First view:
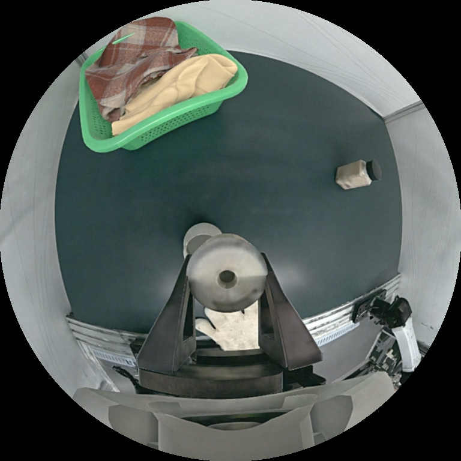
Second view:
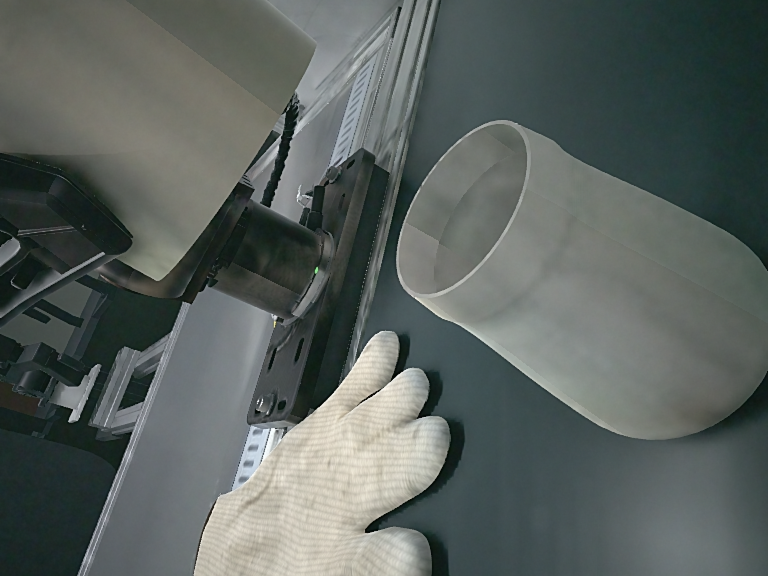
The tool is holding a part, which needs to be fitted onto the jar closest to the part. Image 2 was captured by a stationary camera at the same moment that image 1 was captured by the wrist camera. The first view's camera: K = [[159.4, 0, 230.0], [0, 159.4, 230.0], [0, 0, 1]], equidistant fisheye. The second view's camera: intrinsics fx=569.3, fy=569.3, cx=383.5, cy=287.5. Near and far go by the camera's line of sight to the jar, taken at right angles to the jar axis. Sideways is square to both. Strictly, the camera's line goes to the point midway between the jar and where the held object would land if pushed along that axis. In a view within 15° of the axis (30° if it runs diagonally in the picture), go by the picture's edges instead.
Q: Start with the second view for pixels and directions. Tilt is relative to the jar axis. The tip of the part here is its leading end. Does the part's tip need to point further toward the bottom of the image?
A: No
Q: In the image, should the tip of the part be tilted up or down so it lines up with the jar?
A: up
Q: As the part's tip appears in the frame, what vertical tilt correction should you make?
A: Tip tilted up
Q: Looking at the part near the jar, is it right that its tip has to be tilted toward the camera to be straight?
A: No
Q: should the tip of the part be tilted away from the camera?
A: yes
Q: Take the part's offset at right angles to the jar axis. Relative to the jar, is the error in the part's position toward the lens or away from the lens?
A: Toward the lens
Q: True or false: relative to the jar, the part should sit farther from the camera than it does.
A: True
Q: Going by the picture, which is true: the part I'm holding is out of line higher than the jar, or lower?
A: lower
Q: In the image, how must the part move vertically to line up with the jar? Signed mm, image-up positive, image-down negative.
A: +13.7 mm
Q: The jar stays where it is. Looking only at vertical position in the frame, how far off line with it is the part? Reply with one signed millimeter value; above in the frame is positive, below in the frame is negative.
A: -13.7 mm
